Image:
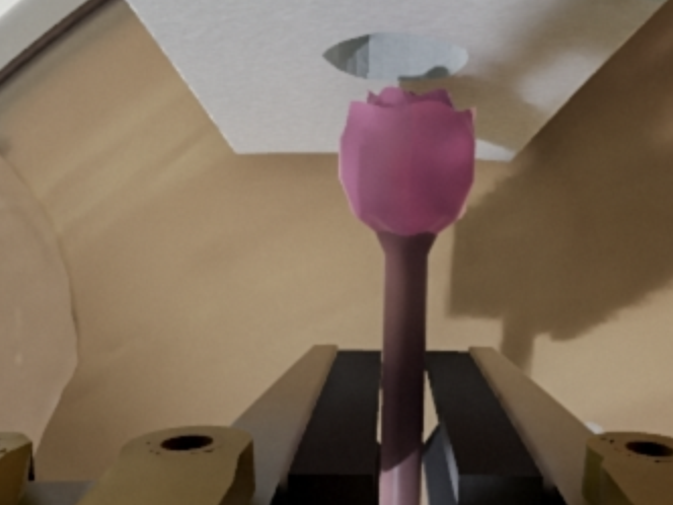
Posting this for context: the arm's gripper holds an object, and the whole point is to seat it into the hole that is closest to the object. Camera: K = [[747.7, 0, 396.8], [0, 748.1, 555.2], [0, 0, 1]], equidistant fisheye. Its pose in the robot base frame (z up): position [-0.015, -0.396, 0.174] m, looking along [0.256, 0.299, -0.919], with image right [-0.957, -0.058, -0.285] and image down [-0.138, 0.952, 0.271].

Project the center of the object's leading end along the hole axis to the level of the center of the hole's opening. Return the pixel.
[411, 63]
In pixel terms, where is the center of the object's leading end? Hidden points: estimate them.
[410, 89]
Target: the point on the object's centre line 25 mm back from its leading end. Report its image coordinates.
[406, 248]
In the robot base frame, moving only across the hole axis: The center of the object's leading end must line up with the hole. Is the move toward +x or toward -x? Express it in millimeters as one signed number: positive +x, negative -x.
+1.6
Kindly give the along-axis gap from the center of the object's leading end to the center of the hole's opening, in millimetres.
4.4
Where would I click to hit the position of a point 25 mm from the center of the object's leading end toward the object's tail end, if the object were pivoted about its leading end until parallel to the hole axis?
[405, 248]
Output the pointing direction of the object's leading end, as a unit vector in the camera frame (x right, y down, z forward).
[0.02, -0.85, -0.52]
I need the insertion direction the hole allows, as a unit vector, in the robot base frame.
[0.03, -1.00, 0.00]
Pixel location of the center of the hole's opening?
[396, 58]
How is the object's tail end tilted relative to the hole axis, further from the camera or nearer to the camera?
further
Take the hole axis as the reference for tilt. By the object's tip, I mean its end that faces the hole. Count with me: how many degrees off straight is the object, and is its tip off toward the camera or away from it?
15 degrees, toward the camera.
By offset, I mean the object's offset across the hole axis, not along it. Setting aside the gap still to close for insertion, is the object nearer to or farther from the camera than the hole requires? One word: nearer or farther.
farther
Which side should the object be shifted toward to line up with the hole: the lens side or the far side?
the lens side
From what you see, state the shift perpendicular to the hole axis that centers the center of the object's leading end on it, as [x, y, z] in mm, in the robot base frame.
[1.6, 0.0, 2.1]
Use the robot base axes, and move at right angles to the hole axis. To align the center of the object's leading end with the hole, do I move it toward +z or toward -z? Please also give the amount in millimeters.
2.1 mm +z
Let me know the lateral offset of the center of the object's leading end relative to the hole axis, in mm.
2.7
